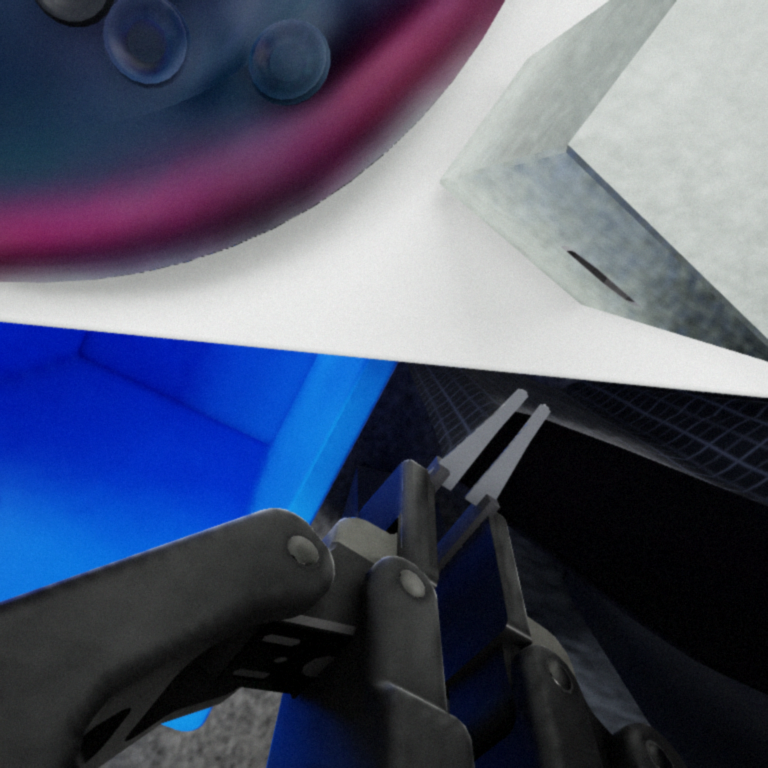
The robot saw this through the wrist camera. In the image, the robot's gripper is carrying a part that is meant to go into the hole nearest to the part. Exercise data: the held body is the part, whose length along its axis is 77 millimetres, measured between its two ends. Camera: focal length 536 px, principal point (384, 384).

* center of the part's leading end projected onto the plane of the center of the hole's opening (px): (621, 293)
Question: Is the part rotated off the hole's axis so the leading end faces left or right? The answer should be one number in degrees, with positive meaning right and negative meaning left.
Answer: +0.1
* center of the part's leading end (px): (536, 398)
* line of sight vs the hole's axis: 76.9 deg
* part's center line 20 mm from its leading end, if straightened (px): (478, 469)
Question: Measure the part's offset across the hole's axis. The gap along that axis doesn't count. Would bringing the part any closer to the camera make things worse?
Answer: No
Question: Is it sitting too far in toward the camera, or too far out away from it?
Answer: Too far out away from it
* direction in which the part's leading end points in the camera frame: [0.58, -0.79, -0.21]
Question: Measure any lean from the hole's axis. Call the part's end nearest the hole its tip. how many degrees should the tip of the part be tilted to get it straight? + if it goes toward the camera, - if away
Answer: -3.8°
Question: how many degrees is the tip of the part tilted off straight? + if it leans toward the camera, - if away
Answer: +3.8°
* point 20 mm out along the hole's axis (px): (538, 353)
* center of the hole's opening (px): (600, 276)
